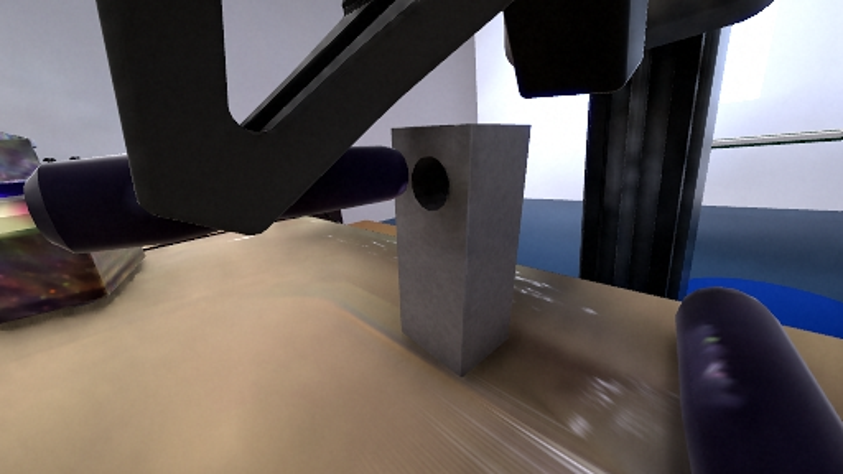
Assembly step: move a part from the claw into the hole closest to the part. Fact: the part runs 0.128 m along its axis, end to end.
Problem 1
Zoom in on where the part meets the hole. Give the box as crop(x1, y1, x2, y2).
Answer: crop(290, 70, 500, 280)
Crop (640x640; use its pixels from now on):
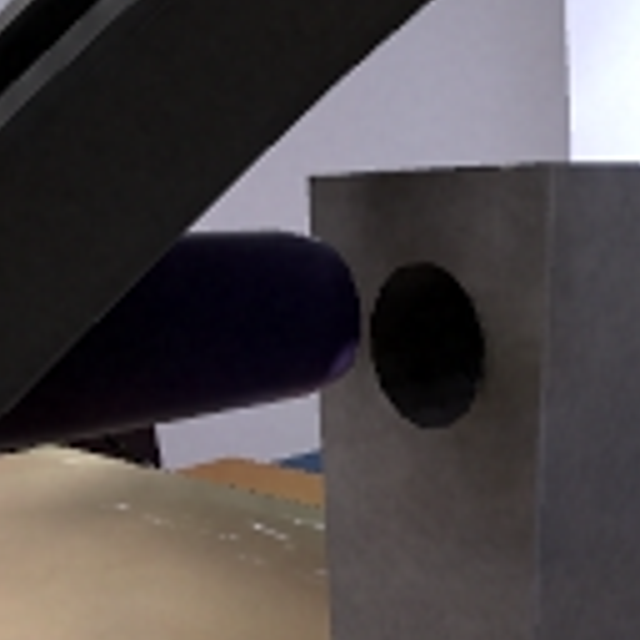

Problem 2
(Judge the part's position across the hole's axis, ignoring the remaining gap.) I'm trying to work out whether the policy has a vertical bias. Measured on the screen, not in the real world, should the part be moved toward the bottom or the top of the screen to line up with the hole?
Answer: Bottom

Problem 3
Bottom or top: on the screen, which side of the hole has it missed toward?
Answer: top

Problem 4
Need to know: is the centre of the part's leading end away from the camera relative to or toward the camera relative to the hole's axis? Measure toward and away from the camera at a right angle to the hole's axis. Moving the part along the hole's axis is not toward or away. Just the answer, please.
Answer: Toward

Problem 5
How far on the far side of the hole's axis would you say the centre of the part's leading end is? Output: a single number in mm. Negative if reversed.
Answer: -1.5

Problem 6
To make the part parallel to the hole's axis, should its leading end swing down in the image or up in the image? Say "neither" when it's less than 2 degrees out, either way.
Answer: neither

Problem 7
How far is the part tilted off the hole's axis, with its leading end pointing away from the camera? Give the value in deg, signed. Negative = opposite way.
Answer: 0
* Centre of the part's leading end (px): [327, 310]
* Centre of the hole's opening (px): [423, 347]
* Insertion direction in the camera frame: [0.74, -0.24, 0.63]
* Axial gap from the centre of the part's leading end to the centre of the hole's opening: 11.4 mm
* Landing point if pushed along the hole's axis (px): [427, 298]
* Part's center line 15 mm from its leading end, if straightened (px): [161, 331]
